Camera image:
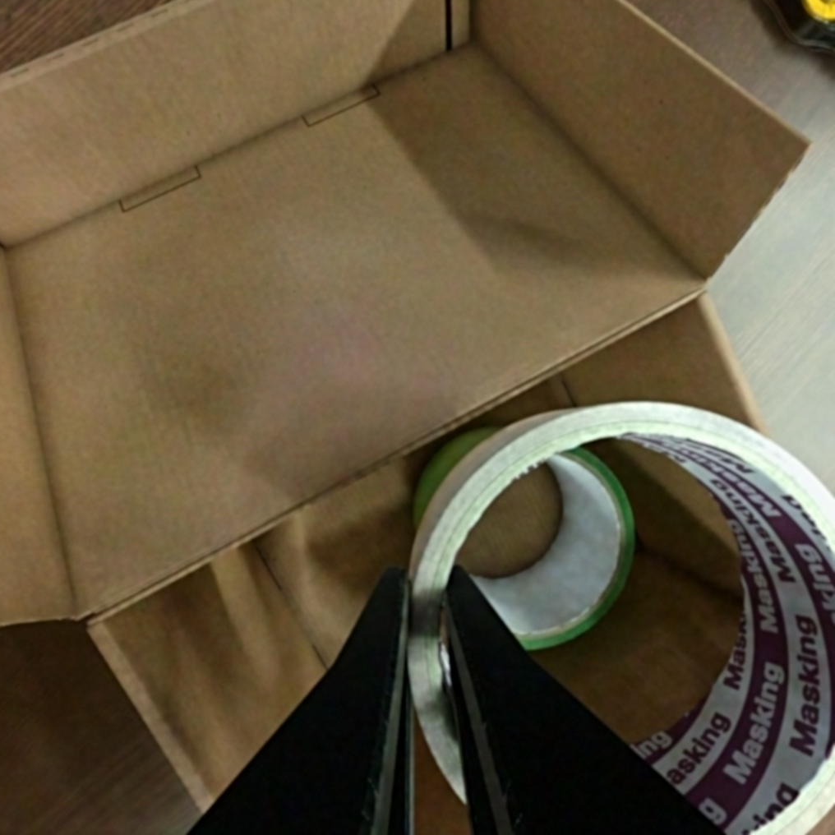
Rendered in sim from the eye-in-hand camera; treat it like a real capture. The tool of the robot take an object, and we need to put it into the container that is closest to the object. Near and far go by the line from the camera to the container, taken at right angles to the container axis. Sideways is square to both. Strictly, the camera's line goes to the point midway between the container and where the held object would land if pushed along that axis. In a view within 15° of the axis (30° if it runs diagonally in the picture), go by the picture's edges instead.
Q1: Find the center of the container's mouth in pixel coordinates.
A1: (519, 648)
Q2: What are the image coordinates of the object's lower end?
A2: (588, 588)
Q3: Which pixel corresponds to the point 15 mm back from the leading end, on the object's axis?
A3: (618, 616)
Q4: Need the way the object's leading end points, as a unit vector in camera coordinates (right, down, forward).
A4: [0.00, 0.04, 1.00]
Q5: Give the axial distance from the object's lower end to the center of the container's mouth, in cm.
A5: 1.32
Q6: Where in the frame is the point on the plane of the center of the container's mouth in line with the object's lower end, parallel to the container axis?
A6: (563, 566)
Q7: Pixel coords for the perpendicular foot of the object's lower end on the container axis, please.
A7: (538, 681)
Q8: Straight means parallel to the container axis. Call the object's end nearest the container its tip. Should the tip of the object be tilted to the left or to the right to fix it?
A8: The tip should be tilted to the left.
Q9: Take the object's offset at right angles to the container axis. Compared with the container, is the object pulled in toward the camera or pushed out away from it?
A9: Pulled in
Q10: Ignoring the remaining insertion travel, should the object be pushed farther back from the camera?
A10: Yes.
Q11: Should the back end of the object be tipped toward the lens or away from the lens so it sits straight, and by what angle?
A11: Away from the lens, 7°
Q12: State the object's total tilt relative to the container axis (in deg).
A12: 8
